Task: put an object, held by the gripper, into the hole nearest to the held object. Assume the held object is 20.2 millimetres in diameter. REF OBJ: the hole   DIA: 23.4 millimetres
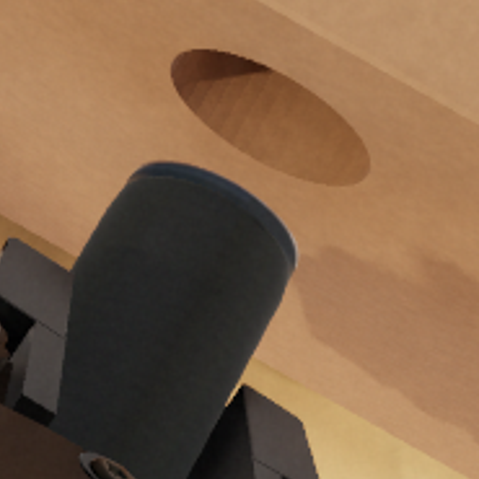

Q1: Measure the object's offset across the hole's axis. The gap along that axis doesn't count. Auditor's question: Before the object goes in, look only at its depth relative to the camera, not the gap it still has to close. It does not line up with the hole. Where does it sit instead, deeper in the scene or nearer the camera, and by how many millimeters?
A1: Deeper in the scene, 2.3 mm
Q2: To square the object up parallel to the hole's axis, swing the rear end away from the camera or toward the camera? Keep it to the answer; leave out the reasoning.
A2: away
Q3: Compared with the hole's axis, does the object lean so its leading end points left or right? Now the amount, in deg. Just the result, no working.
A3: 0°
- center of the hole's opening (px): (269, 120)
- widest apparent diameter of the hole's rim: 226 px
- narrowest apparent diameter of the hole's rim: 88 px
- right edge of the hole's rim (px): (367, 176)
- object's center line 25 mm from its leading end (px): (101, 420)
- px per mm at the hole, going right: 9.7
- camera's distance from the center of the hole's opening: 18.7 cm
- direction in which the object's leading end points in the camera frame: [0.45, -0.82, 0.36]
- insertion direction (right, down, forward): [0.48, -0.85, 0.23]
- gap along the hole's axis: 11.7 mm
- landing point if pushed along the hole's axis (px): (266, 128)
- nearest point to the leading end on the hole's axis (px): (215, 213)
